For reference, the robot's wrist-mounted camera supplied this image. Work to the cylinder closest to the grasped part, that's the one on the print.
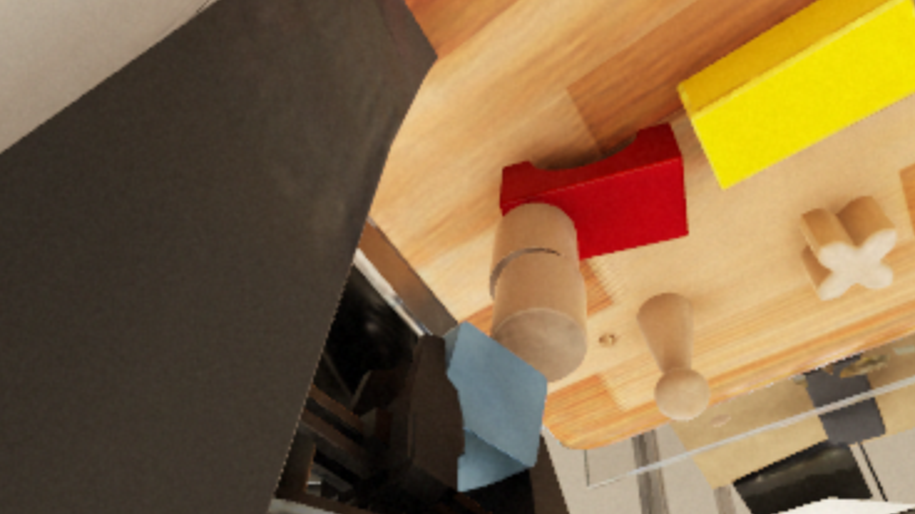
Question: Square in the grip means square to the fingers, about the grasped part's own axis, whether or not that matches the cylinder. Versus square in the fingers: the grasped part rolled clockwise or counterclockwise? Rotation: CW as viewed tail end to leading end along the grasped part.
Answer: Counterclockwise
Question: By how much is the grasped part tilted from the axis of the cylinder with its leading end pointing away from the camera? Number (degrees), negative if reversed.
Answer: -11
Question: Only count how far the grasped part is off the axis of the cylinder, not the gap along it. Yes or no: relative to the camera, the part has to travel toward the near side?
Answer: No
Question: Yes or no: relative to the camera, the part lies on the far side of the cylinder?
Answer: No
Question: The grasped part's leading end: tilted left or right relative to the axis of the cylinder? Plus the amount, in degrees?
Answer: Right, 7 degrees
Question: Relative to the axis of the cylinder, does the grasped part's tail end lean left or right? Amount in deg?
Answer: Left, 7 degrees
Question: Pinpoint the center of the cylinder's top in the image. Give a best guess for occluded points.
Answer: (537, 350)
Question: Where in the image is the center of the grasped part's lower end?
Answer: (472, 370)
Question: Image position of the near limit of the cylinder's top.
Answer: (542, 309)
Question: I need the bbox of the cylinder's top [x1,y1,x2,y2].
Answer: [489, 310, 587, 386]
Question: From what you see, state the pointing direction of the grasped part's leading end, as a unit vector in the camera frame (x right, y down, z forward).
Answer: [0.21, -0.81, 0.54]
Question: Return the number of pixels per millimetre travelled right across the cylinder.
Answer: 3.4
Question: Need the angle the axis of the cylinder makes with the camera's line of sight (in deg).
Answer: 39 degrees
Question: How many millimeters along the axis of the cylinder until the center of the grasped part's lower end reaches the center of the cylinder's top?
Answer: 15.6 mm
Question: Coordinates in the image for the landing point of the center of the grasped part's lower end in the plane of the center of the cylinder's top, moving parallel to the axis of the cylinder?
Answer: (476, 335)
